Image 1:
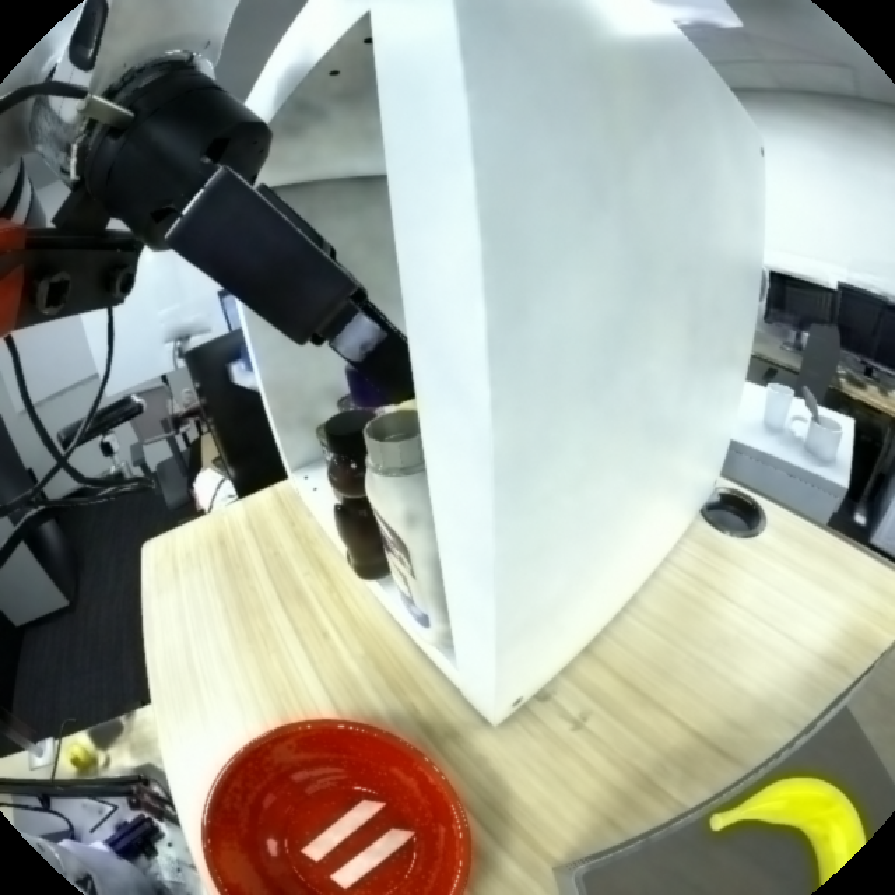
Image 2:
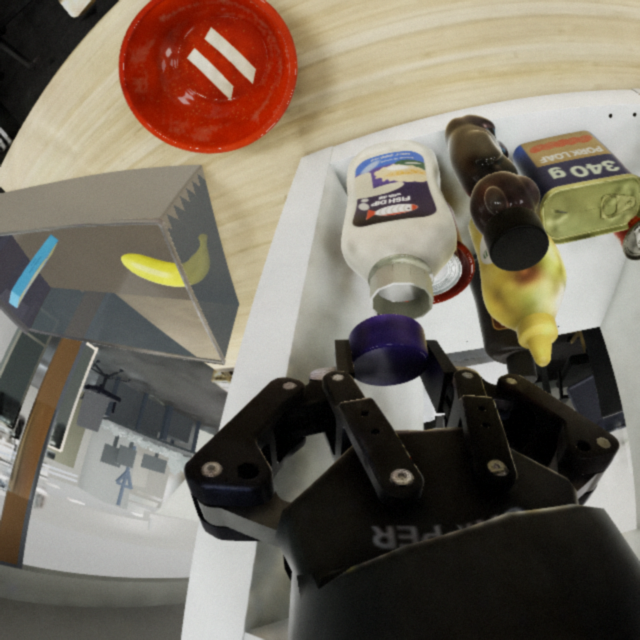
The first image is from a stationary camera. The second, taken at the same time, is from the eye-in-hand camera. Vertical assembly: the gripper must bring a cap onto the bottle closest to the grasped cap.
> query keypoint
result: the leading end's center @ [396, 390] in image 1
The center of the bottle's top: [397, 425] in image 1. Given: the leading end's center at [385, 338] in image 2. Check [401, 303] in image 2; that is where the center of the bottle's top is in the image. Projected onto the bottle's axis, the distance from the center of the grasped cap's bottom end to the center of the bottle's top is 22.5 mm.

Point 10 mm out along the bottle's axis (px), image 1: [395, 407]
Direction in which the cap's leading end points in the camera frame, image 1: [0.18, 0.88, 0.44]
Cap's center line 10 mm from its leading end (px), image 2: [387, 355]
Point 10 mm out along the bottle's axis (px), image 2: [402, 318]
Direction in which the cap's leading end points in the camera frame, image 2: [0.02, -0.79, 0.62]
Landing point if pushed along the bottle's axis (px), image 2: [385, 303]
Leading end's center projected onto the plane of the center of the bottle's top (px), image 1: [402, 432]
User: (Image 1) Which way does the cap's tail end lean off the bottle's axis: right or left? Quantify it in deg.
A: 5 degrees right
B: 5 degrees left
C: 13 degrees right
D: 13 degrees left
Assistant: B
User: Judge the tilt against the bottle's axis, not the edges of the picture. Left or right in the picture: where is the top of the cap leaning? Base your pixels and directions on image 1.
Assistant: Left
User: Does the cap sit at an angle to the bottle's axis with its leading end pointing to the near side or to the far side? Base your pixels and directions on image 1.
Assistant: Near side
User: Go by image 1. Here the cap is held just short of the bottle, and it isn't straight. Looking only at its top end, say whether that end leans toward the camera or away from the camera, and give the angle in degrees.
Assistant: Away from the camera, 5°
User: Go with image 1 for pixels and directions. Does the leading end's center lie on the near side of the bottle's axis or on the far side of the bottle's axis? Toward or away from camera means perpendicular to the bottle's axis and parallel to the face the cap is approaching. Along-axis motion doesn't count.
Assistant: Near side
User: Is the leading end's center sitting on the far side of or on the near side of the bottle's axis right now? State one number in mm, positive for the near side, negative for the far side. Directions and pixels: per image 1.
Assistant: 8.6
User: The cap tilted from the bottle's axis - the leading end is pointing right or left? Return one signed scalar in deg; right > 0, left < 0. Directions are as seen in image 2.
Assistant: -6
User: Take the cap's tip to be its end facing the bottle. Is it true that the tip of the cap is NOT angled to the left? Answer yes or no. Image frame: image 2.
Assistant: no
